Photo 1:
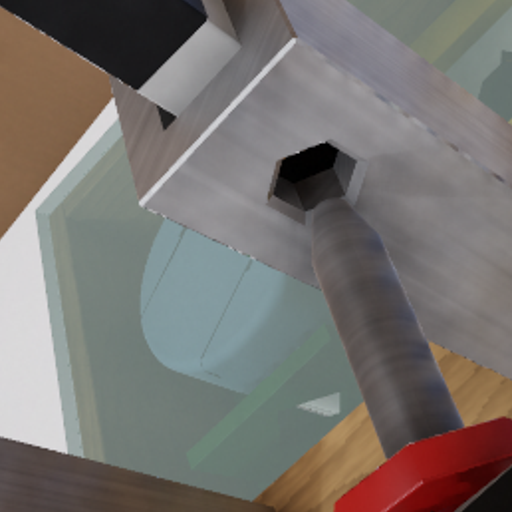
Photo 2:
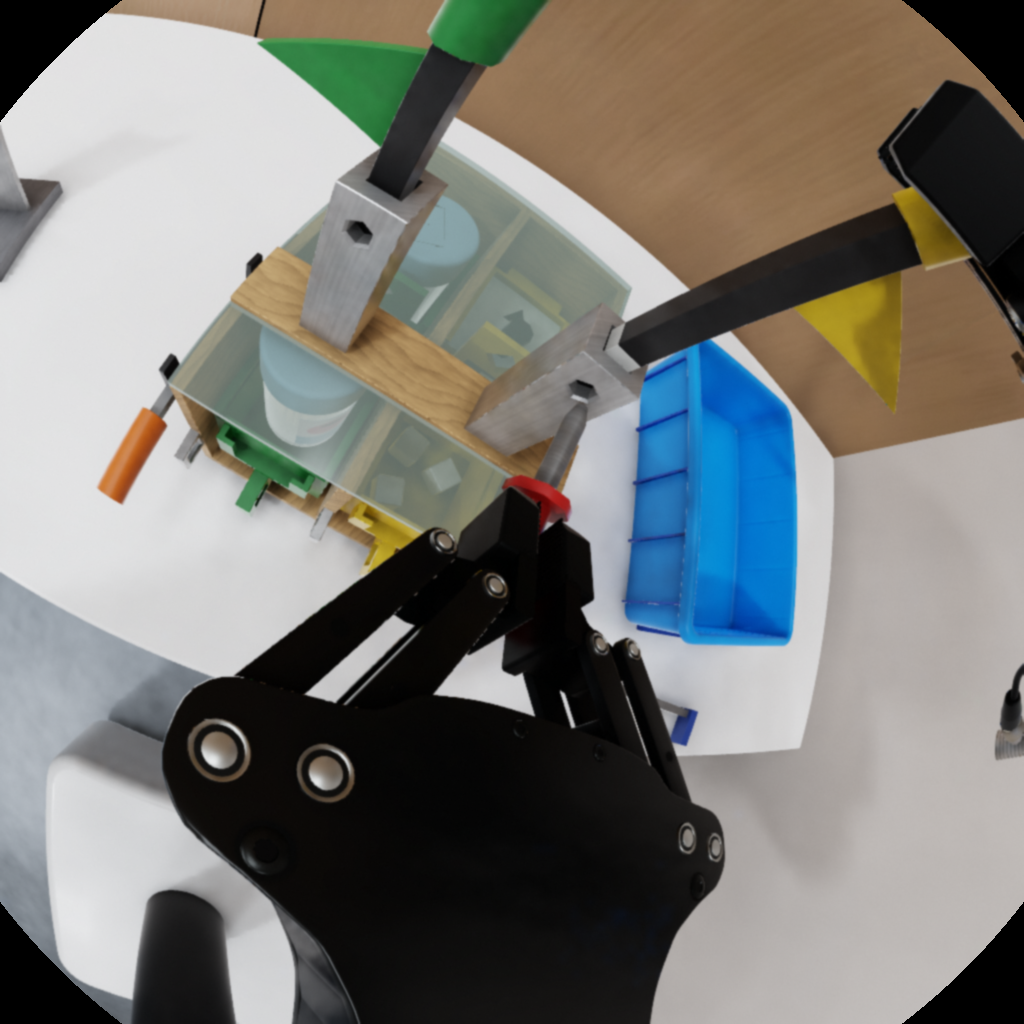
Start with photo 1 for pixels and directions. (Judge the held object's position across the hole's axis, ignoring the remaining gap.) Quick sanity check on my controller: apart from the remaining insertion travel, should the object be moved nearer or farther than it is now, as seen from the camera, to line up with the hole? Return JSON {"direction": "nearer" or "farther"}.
{"direction": "farther"}

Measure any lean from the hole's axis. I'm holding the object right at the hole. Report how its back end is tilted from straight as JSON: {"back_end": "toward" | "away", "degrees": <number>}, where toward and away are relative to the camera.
{"back_end": "away", "degrees": 5}
